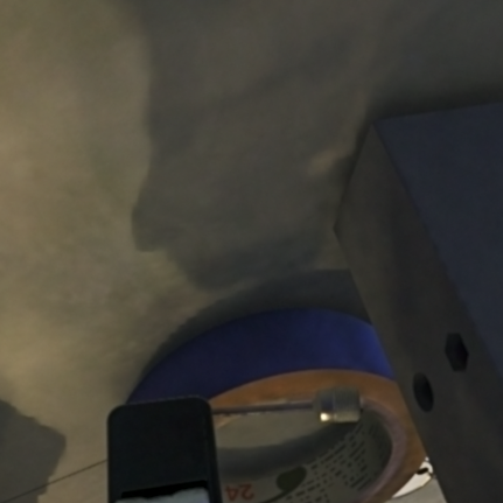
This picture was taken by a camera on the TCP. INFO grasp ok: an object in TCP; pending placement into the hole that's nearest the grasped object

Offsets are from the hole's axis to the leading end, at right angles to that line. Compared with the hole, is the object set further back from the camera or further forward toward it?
Further back

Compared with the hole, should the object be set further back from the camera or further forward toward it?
Further forward

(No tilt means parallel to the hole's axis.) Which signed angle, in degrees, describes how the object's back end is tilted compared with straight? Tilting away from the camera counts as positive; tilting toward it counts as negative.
+11°

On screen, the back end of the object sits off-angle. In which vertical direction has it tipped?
Up

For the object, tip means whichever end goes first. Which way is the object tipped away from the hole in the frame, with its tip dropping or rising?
dropping

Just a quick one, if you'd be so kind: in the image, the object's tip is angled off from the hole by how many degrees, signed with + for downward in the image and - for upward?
+7°
